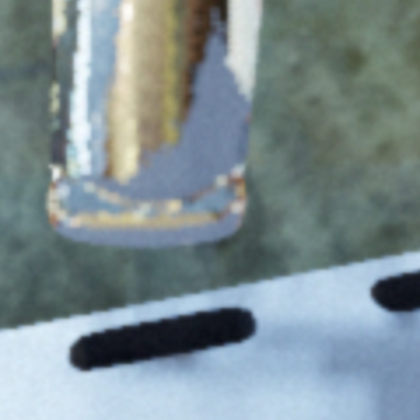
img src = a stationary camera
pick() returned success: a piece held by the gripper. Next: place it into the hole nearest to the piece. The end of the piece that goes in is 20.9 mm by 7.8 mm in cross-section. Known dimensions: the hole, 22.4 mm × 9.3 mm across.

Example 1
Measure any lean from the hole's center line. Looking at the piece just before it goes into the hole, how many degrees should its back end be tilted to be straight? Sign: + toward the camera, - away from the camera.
-7°

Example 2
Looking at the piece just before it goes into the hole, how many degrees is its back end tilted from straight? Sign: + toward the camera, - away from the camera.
+7°

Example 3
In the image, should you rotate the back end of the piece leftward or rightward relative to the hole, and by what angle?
Leftward, 12°

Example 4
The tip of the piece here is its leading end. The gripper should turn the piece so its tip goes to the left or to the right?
So the tip goes to the right.
